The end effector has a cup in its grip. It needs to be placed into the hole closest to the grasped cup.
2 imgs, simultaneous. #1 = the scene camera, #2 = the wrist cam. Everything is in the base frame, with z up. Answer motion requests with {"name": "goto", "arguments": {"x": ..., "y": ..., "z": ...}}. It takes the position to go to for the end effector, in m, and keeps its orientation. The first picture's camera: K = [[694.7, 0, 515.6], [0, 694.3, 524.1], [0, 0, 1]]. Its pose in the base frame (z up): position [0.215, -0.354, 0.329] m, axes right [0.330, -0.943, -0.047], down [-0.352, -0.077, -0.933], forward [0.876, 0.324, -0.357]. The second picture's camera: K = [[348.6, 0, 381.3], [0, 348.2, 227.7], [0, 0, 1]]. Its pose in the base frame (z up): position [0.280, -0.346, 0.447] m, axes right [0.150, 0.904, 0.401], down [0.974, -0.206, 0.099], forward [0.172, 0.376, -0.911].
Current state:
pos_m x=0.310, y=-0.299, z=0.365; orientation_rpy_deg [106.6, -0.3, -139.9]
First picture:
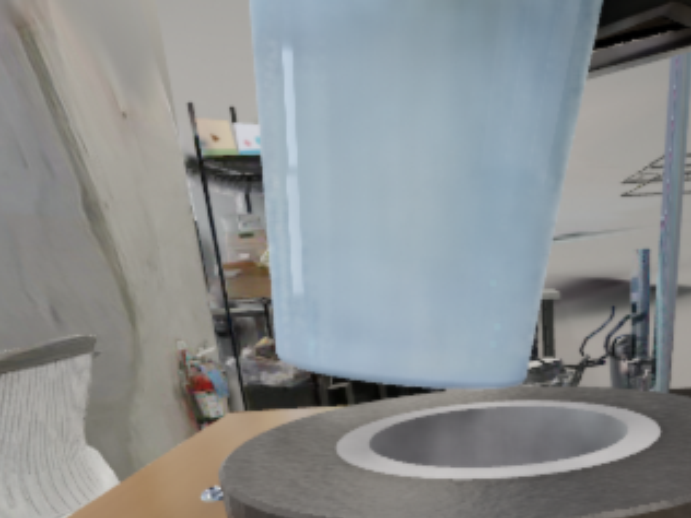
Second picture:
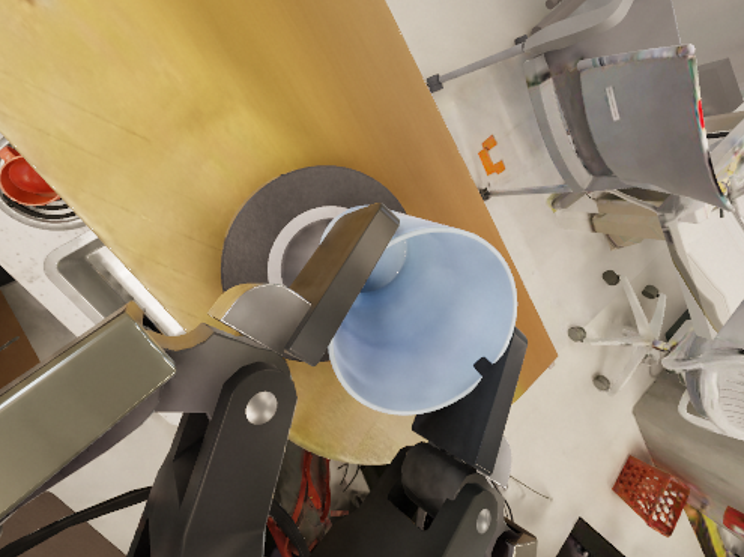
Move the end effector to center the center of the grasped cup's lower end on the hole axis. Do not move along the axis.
{"name": "goto", "arguments": {"x": 0.316, "y": -0.312, "z": 0.365}}
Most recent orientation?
[106.6, -0.3, -139.9]
